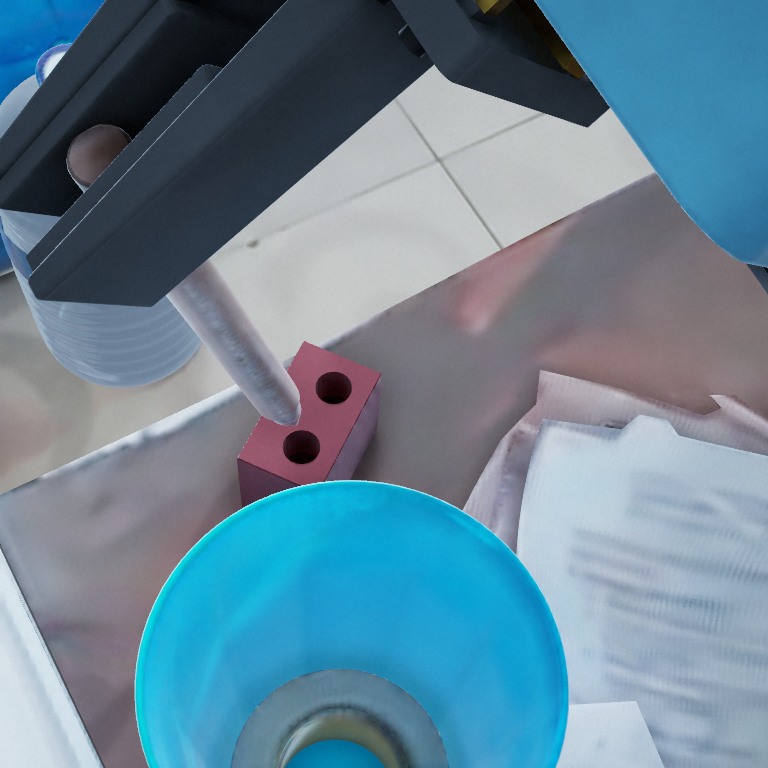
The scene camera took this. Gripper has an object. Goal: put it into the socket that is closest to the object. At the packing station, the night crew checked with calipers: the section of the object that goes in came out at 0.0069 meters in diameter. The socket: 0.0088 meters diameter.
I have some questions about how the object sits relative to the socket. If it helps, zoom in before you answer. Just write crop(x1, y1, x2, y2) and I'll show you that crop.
crop(190, 320, 350, 480)
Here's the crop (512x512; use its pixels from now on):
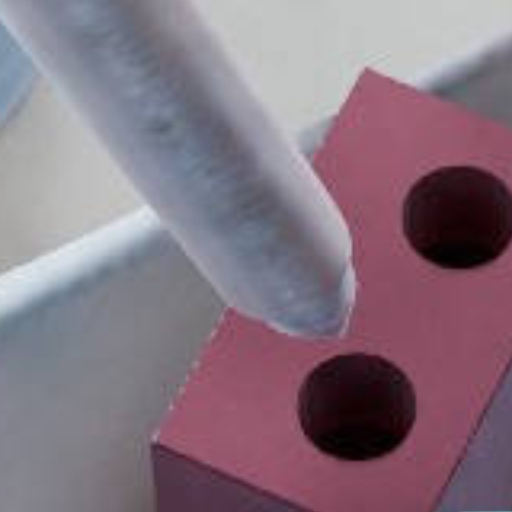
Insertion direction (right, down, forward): [-0.04, 0.48, 0.88]
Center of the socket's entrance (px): [356, 406]

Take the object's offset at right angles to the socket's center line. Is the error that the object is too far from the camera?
Yes

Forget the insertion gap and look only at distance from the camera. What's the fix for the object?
Move it toward the camera.
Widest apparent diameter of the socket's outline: 121 px
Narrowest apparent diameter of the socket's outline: 107 px
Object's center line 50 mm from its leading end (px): [181, 118]
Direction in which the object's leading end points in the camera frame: [0.14, 0.29, 0.95]
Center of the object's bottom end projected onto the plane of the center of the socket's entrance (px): [340, 388]

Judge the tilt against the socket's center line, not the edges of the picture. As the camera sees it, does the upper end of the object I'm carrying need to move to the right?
Yes

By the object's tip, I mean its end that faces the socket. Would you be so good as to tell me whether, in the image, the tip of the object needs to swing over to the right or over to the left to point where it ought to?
It needs to swing 11° over to the left.
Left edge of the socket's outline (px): [295, 408]

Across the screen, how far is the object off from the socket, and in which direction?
1 mm to the left

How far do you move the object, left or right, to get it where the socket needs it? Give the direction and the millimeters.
1 mm right
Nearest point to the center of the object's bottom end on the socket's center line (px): [355, 351]
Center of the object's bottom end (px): [339, 333]

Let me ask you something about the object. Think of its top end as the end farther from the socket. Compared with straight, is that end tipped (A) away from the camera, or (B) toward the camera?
B

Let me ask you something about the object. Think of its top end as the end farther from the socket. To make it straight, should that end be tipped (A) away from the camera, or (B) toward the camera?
A
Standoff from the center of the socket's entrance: 9 mm
